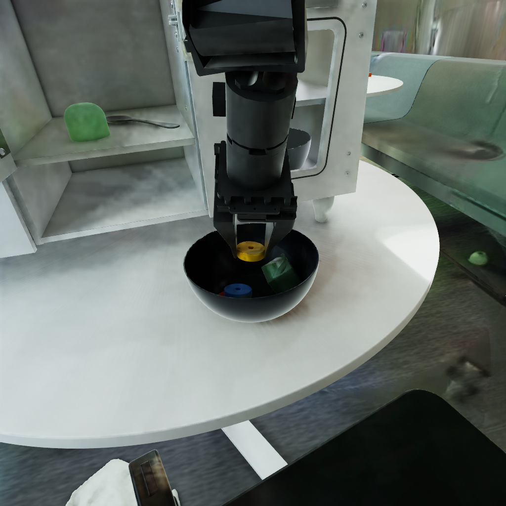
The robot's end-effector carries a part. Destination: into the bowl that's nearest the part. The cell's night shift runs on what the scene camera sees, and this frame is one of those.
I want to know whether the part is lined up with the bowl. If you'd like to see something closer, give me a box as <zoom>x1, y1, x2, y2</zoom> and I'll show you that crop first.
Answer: <zoom>130, 150, 370, 390</zoom>
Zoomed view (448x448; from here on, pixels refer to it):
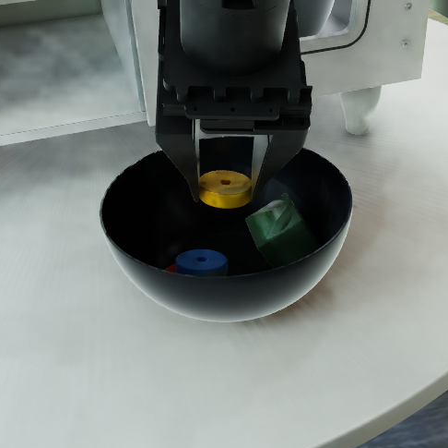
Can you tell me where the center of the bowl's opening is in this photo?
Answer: [225, 195]
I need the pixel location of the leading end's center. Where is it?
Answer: [224, 195]
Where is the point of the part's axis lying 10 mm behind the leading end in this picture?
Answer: [225, 182]
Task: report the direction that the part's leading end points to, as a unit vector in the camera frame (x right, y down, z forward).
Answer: [-0.07, 0.88, 0.48]
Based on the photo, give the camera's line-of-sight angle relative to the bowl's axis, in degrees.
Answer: 57
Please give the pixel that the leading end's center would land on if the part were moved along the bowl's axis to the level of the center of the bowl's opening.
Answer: [225, 202]
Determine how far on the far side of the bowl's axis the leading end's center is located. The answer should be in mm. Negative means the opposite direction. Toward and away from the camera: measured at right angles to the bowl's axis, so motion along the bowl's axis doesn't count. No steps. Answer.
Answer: -8.3
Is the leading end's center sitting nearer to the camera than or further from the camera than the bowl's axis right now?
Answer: Nearer
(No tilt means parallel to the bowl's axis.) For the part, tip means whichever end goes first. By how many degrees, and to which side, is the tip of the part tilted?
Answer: 7° to the left
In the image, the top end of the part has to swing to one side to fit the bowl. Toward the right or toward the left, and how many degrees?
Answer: Toward the left, 7°
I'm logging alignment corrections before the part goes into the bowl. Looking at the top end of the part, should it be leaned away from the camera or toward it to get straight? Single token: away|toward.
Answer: toward
